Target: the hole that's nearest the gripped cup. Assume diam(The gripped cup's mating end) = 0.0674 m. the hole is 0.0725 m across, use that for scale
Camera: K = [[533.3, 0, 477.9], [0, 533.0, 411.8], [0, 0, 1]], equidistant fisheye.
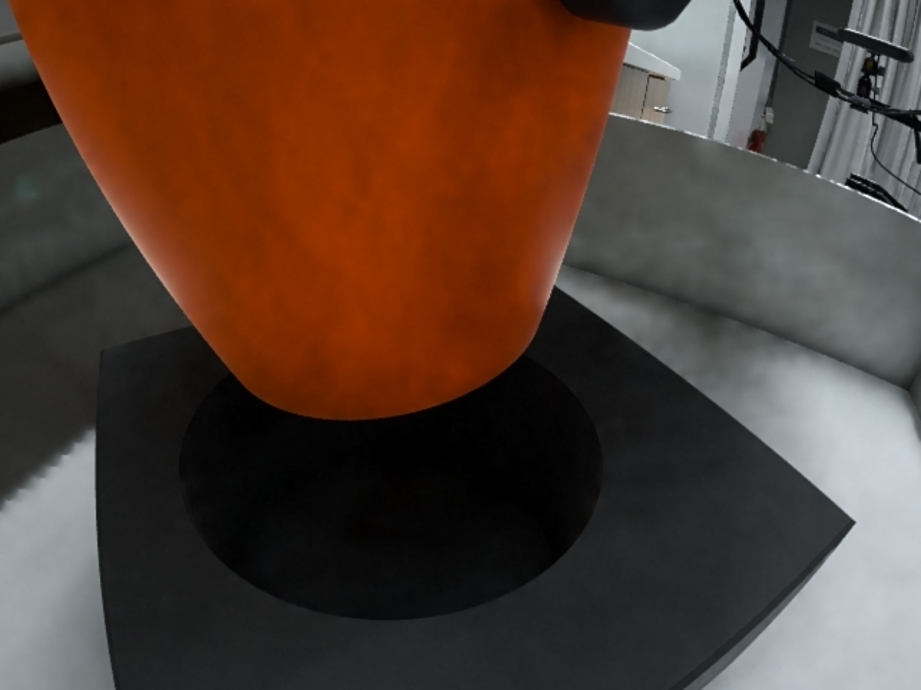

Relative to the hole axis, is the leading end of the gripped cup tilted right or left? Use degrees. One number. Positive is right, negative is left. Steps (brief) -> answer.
Leading end at (381, 309)
30 mm back along its center line: (353, 126)
If it were straight, that would be at (385, 120)
The difference has a component of 31.0 px left
At about 7.44 px/mm, that's 31.0 / 7.44 = 4.2 mm
Its top leans asin(4.2 / 30) = 8° that way, so its leading end points right
So: 8
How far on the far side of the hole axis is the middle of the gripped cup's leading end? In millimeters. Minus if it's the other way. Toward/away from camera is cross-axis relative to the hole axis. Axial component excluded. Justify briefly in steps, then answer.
Leading end at (381, 309), hole at (390, 427)
Gap along the axis ≈ 18.6 mm
Pushed straight in, it lands at (382, 400)
Its miss has a component of 27.1 px to the far side
Scale that way ≈ 3.63 px/mm
Offset = 27.1 / 3.63 = 7.5 mm
So: 7.5
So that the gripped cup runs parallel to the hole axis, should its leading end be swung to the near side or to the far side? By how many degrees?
near side, 6 deg
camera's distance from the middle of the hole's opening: 9.0 cm
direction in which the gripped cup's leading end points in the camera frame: [0.03, 0.70, 0.72]
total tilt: 10 deg
